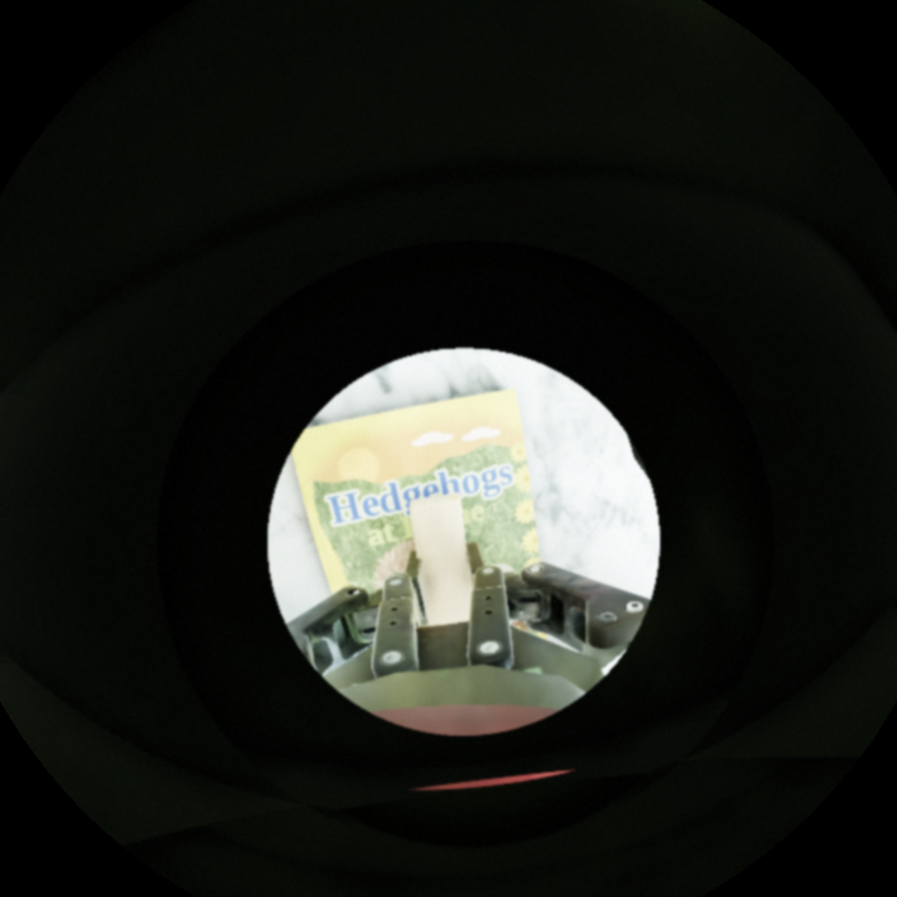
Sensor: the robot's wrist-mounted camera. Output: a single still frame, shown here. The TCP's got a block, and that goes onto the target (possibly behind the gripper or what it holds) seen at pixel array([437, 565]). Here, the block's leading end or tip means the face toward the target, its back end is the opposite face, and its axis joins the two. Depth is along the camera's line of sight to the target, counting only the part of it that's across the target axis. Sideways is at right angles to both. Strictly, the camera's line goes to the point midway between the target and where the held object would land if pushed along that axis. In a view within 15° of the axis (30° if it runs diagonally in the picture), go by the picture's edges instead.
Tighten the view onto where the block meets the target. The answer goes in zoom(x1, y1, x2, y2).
zoom(210, 190, 760, 740)
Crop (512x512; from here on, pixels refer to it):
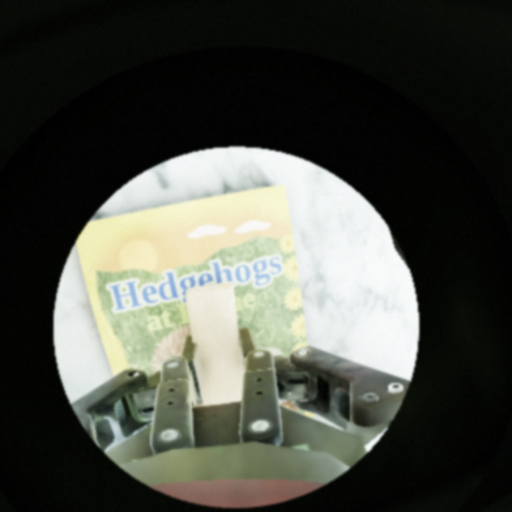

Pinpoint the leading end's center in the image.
(218, 346)

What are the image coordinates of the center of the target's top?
(211, 349)

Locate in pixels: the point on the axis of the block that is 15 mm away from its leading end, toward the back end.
(218, 357)

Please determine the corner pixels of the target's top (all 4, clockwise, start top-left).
(71, 225), (284, 183), (314, 425), (151, 473)

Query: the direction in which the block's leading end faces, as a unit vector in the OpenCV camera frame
[-0.01, -0.09, 1.00]

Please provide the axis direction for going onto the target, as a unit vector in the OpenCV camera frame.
[-0.22, -0.08, 0.97]

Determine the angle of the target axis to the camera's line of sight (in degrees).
26°

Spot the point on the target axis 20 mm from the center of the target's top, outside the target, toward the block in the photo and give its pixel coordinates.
(218, 362)

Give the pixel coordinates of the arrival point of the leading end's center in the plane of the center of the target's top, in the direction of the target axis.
(213, 336)

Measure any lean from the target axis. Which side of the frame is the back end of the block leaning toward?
Left

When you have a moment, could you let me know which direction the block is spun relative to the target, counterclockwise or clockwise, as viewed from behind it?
Clockwise

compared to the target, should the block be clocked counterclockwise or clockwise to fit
counterclockwise

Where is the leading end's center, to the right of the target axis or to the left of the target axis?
Right

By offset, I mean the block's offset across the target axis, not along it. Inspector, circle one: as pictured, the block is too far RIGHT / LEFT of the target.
Right

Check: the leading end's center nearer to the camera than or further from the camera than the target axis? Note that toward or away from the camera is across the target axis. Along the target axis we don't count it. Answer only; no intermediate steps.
Nearer
